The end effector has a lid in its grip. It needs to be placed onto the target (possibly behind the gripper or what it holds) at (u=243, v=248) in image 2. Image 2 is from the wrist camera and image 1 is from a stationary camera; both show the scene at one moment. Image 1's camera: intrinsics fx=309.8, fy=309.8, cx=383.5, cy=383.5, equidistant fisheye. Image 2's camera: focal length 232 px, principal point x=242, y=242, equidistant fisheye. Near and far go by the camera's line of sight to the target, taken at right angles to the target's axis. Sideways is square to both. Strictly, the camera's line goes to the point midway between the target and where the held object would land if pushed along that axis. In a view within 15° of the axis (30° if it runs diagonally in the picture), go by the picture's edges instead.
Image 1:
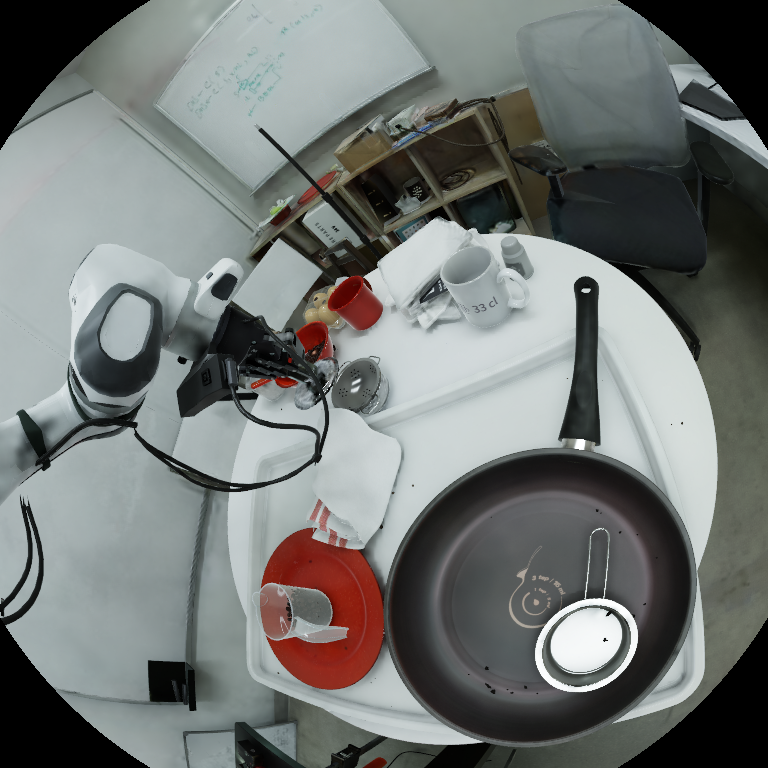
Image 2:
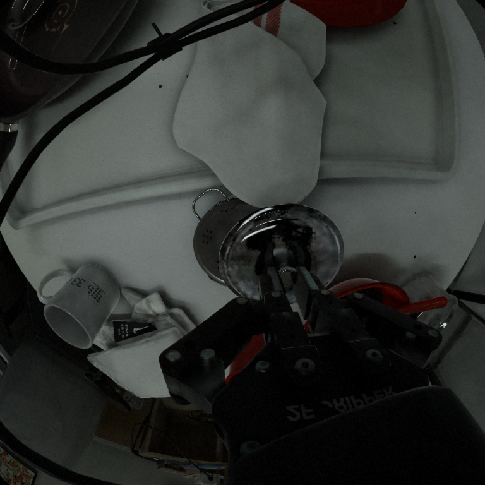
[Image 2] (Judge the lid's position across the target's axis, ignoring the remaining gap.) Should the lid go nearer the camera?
No
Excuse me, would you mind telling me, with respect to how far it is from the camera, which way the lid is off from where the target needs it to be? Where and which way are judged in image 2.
Too near the camera
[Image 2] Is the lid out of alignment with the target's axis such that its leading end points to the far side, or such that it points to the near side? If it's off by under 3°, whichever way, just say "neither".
Near side
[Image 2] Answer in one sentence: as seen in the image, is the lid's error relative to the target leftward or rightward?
Its error is rightward.
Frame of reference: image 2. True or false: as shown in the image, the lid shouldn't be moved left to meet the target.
False
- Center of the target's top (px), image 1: x=354, y=384
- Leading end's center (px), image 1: x=315, y=382
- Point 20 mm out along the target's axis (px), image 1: x=346, y=378
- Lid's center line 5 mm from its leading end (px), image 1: x=313, y=381
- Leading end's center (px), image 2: x=283, y=262
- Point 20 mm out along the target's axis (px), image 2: x=242, y=258
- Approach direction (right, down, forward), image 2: [0.03, -0.45, 0.89]
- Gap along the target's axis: 53.1 mm
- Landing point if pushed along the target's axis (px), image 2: x=276, y=233
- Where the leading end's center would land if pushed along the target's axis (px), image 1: x=338, y=397
